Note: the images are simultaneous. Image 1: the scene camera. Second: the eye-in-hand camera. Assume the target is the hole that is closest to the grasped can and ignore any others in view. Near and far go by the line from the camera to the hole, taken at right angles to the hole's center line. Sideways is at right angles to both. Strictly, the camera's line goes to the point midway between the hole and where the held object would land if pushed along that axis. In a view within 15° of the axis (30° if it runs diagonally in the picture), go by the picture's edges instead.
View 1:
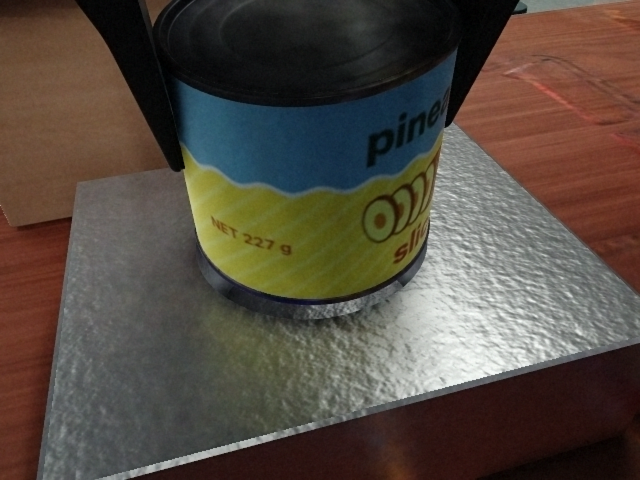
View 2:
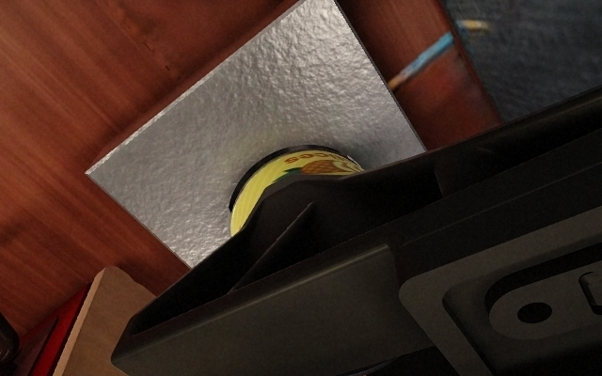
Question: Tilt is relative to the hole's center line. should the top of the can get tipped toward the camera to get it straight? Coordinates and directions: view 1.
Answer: no

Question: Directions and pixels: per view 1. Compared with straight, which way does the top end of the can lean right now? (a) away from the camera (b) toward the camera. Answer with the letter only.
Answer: b
